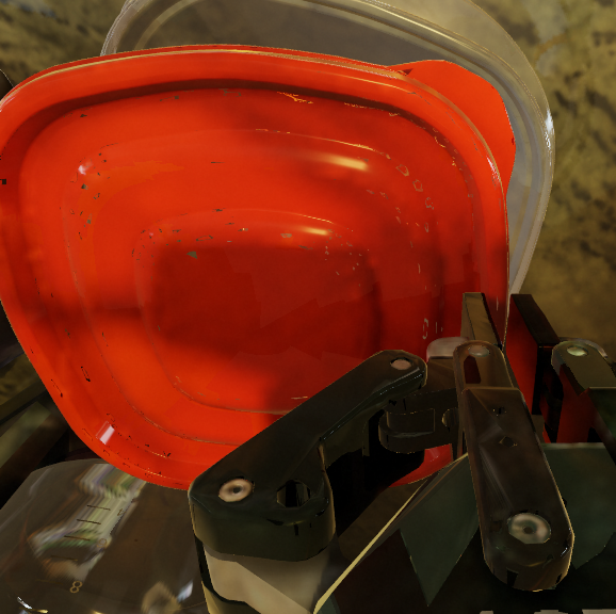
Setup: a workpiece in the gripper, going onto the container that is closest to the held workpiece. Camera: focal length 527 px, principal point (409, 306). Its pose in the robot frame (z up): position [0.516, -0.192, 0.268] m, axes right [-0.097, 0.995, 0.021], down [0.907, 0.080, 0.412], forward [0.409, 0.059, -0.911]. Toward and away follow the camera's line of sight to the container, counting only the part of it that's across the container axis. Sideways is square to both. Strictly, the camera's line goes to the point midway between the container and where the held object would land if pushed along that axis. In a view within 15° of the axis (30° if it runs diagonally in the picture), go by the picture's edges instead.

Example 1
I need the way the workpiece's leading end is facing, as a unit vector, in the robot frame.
[-0.10, -0.01, -0.99]
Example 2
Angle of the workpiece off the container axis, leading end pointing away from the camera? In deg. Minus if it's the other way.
-5
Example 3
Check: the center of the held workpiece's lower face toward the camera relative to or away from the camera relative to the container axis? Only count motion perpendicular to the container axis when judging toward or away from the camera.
Away
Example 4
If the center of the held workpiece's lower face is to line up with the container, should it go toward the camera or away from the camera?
Toward
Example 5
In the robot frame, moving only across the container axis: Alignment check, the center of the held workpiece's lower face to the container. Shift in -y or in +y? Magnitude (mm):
+y, 8.9 mm
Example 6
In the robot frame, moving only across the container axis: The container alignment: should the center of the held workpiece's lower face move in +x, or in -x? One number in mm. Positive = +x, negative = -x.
-18.5
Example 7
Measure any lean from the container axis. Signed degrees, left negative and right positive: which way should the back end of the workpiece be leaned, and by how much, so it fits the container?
-3°
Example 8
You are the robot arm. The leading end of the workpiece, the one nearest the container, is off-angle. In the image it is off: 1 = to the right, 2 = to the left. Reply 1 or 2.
2
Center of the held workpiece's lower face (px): (275, 307)
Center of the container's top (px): (312, 238)
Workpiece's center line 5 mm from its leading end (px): (272, 315)
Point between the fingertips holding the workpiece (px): (494, 322)
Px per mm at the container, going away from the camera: 2.7
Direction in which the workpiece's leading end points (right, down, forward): [-0.02, -0.50, 0.86]
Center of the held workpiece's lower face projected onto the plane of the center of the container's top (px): (286, 285)
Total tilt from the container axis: 6°
